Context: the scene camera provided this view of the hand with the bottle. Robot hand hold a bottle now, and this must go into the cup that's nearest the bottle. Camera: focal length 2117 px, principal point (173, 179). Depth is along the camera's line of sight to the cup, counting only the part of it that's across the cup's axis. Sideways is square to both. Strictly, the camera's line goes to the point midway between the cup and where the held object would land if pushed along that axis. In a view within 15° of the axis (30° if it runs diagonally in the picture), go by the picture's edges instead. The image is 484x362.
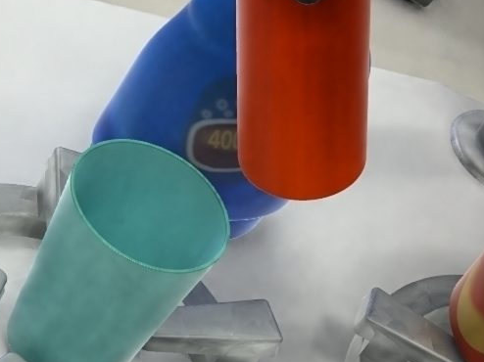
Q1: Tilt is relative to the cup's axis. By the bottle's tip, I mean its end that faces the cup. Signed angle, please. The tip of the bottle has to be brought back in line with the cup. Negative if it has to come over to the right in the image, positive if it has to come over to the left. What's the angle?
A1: 24°
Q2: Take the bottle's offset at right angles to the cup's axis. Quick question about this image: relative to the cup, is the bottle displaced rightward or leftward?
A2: It's displaced rightward.
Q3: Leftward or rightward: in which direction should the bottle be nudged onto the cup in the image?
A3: Leftward
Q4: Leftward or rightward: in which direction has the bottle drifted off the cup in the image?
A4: Rightward
